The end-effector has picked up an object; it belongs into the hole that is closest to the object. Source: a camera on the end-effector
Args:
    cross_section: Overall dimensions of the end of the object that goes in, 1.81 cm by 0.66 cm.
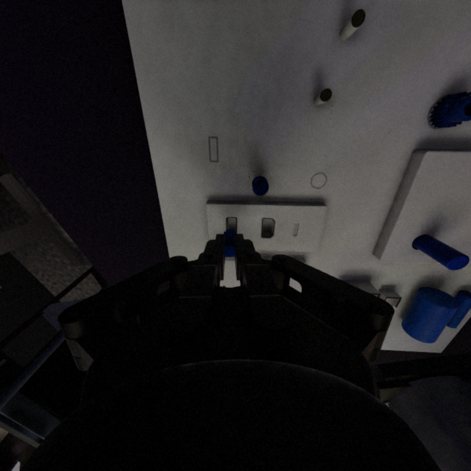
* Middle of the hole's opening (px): (231, 227)
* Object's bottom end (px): (230, 238)
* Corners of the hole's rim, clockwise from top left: (227, 218), (235, 218), (235, 236), (227, 236)
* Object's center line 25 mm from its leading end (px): (230, 251)
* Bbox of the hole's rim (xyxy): [227, 218, 235, 236]
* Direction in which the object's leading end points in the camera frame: [-0.04, -0.39, 0.92]

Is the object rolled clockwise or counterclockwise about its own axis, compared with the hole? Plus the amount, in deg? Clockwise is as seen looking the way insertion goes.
Counterclockwise, 3 degrees

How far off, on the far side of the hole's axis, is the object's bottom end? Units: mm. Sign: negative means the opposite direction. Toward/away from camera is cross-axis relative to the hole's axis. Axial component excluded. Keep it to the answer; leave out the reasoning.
0.1

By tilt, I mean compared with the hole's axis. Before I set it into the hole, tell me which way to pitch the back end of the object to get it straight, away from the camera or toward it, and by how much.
Away from the camera by 5°

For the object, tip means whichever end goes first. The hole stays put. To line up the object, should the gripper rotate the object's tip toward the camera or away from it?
Rotate the tip 5° toward the camera.
